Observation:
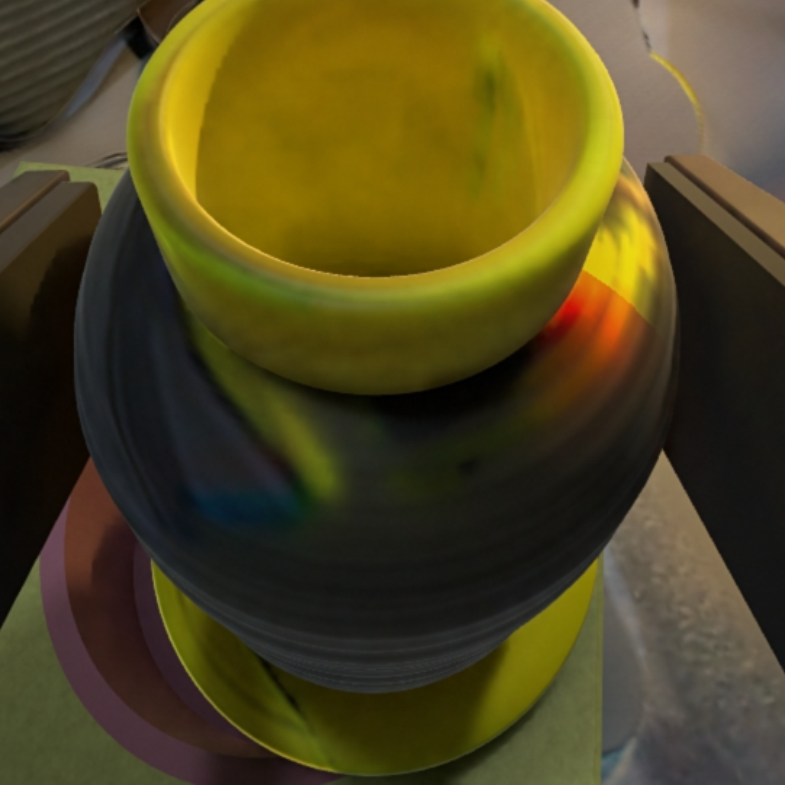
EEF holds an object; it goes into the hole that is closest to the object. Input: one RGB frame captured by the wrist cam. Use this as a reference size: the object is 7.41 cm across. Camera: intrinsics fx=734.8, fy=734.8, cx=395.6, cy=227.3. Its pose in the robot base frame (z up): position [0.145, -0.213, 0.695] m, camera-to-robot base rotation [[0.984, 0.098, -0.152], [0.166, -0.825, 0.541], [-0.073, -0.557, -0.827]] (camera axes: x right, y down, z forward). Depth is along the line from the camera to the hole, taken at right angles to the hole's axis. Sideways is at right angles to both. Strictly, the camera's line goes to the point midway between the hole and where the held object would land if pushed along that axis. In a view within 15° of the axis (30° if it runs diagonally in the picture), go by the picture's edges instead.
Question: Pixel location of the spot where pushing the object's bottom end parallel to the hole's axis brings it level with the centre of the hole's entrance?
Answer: (378, 505)
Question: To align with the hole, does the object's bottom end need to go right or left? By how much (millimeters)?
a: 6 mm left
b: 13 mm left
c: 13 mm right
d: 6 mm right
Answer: b
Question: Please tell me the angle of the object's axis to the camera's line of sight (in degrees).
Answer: 14
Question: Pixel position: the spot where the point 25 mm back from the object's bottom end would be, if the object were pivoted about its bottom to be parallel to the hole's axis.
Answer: (359, 456)
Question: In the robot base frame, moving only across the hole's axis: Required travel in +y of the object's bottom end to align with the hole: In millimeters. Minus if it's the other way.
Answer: 0
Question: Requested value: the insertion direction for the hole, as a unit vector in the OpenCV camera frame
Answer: [0.07, 0.56, 0.83]
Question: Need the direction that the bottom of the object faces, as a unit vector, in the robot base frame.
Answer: [-0.07, -0.01, -1.00]
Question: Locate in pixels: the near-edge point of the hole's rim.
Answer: (400, 706)
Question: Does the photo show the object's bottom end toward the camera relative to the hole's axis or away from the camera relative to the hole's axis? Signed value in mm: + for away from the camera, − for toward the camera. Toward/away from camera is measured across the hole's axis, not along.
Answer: -12
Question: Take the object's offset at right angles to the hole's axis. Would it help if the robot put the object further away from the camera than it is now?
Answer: Yes
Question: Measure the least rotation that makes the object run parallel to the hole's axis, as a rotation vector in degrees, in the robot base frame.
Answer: [1, -4, 0]
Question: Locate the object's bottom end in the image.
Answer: (376, 500)
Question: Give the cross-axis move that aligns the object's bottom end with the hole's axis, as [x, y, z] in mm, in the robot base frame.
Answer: [-17.3, 0.1, 0.0]
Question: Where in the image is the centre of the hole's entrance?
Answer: (281, 490)
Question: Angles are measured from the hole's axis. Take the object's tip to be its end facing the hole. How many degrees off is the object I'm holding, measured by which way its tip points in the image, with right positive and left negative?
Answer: -4°
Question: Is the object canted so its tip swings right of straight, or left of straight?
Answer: Left
